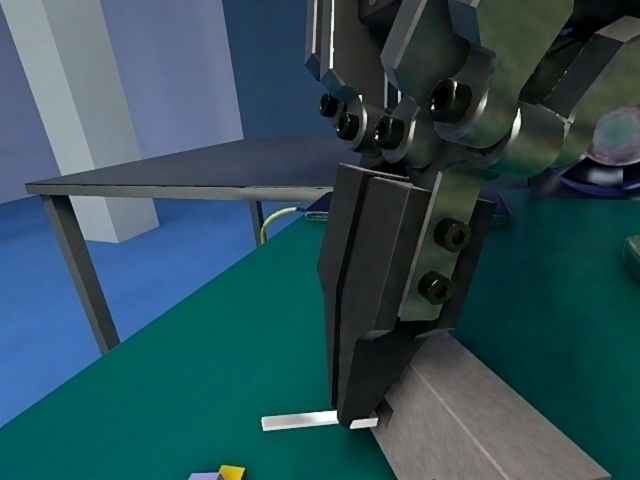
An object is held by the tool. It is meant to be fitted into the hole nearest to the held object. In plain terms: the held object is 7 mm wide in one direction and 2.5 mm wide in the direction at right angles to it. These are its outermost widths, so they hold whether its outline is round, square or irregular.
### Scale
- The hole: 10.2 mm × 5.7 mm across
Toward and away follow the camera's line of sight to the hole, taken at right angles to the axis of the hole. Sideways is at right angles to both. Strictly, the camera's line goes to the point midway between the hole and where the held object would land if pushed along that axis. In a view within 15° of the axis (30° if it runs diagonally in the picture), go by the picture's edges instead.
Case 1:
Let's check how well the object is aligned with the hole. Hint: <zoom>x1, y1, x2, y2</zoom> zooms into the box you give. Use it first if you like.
<zoom>270, 300, 450, 480</zoom>
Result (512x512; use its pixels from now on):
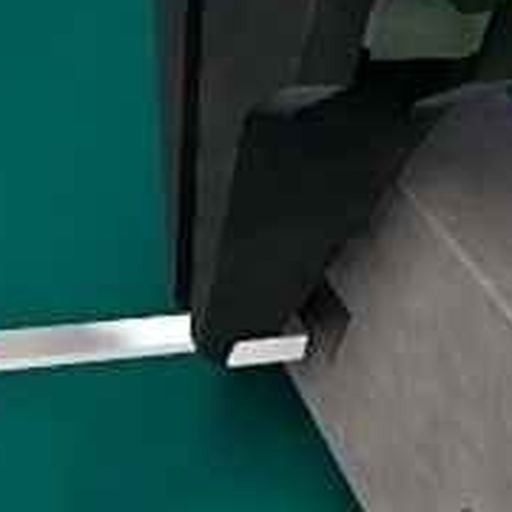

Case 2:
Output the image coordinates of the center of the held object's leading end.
(287,316)

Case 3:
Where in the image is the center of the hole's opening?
(314,298)

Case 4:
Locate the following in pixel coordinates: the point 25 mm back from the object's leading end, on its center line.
(17,341)

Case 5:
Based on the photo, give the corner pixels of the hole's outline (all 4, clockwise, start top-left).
(298,233), (351,316), (332,369), (280,283)

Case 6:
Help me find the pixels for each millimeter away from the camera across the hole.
6.0

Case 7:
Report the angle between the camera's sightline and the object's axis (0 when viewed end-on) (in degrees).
61°

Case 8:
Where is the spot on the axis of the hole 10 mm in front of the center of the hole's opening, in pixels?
(216,302)

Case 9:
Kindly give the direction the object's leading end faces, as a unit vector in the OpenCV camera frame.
[0.93, 0.10, 0.36]

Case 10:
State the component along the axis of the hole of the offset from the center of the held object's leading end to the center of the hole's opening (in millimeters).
2.2 mm

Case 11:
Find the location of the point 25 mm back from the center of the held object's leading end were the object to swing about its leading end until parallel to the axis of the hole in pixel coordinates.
(20,328)

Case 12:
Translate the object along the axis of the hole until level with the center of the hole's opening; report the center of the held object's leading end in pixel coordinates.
(307,316)

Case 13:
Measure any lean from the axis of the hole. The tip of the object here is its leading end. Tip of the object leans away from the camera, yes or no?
No

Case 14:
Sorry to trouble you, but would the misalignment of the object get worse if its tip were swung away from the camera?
No

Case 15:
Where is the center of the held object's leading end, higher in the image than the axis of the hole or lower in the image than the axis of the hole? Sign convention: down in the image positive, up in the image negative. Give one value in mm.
+1.4

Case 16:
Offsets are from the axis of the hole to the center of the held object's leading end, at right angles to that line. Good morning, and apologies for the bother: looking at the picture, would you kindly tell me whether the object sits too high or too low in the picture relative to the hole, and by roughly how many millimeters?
Too low, by 1.4 mm
